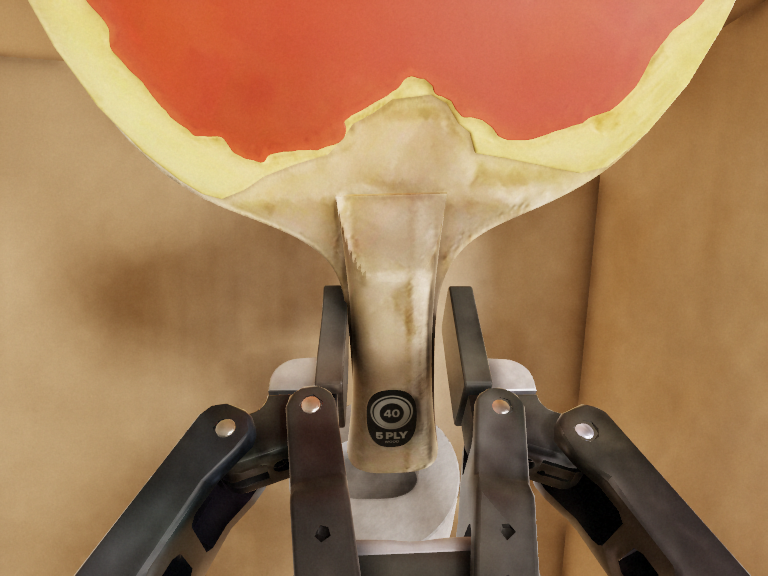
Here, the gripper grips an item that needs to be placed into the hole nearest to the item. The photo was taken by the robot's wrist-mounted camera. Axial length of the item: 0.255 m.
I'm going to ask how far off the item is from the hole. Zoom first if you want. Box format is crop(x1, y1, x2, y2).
crop(130, 116, 590, 576)
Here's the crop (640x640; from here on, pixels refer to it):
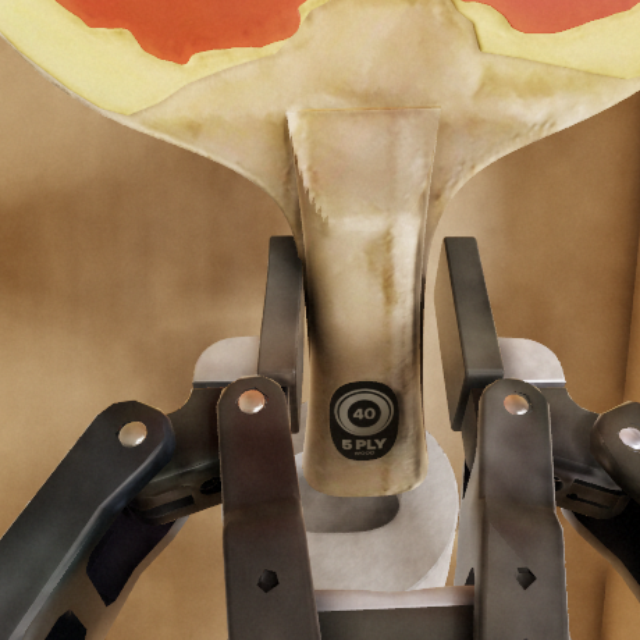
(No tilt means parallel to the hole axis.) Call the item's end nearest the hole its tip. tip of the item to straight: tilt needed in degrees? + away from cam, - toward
+5°
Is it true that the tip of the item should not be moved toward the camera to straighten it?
Yes
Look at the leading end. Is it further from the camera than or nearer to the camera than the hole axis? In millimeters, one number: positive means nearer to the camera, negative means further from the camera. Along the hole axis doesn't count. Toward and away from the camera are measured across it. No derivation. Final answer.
0.6
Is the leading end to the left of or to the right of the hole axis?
right
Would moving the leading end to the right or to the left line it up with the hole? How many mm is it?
6.8 mm left
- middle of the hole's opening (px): x=340, y=489
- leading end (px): x=365, y=461
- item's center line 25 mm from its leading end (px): x=367, y=394
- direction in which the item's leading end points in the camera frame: [-0.01, 0.83, 0.55]
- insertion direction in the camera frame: [0.00, 0.78, 0.62]
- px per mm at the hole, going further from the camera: 3.2
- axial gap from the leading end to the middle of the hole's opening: 14.5 mm
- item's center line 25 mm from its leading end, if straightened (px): x=366, y=400
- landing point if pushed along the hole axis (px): x=364, y=491
